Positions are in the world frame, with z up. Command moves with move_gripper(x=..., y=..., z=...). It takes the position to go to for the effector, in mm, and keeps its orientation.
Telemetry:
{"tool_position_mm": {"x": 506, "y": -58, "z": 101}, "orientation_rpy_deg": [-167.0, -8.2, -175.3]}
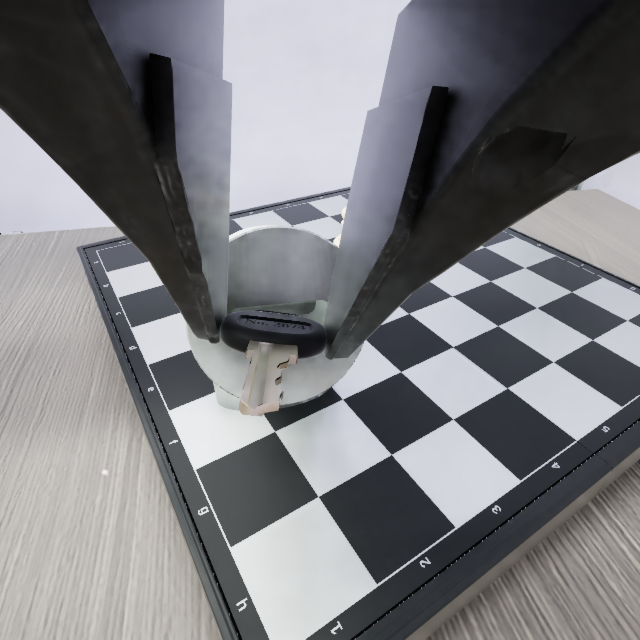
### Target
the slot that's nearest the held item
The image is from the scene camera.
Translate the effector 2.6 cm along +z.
move_gripper(x=506, y=-58, z=127)
